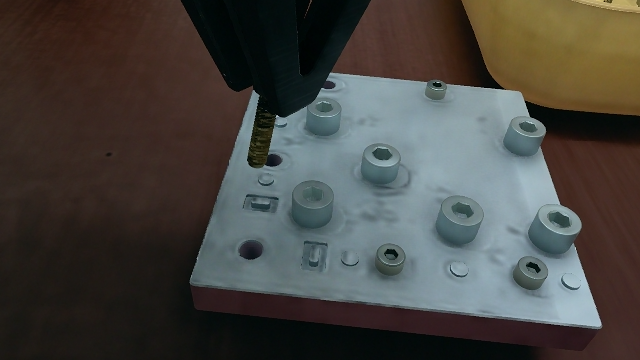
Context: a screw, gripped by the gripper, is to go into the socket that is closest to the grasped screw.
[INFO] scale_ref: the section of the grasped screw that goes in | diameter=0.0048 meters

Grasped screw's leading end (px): (255, 164)
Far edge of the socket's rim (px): (250, 240)
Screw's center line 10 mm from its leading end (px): (262, 130)
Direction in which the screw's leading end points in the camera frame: [-0.23, 0.81, 0.53]
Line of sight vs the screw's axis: 58 deg
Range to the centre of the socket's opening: 14.9 cm
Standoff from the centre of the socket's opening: 29.9 mm
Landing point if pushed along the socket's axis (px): (258, 242)
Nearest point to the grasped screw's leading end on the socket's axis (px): (247, 172)
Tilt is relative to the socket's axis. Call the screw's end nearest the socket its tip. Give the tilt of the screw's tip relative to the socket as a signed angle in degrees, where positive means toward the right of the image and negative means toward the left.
-11°
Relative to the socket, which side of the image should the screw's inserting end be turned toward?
Right
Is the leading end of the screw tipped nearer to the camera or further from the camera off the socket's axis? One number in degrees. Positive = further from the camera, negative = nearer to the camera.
-9
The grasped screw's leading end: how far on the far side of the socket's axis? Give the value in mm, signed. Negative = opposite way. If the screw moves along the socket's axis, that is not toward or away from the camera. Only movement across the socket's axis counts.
2.5
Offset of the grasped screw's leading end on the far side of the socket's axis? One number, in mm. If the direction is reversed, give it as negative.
2.5
